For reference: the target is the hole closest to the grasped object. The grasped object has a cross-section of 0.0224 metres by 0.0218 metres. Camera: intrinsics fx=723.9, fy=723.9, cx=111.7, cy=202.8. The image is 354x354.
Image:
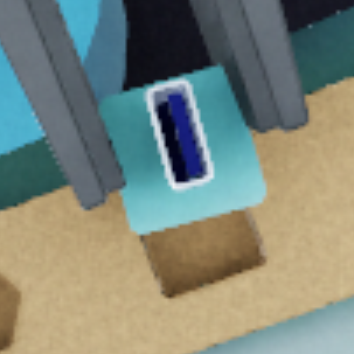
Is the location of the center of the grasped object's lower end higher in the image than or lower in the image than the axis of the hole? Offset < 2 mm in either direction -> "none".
Higher

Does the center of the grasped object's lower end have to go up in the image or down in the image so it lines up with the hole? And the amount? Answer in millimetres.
10.2 mm down

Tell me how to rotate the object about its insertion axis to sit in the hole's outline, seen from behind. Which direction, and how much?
Counterclockwise, 6 degrees

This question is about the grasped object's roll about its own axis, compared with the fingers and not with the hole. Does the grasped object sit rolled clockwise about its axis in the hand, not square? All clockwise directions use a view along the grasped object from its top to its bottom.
Yes

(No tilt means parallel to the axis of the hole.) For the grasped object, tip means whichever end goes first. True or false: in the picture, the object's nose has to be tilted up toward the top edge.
False
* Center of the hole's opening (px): [196, 227]
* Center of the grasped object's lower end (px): [181, 151]
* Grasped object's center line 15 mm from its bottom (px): [182, 141]
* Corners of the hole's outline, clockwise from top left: [123, 193], [228, 153], [271, 262], [163, 301]
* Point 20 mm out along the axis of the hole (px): [195, 220]
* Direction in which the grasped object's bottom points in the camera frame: [0.09, 0.02, 1.00]
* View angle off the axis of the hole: 3 degrees

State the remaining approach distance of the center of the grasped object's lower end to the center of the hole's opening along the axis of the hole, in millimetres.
Unclear when looking along the axis: probably 29 to 45 mm. A side view would settle it.
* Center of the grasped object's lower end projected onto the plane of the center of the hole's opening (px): [185, 178]
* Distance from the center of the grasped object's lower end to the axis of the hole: 10.4 mm
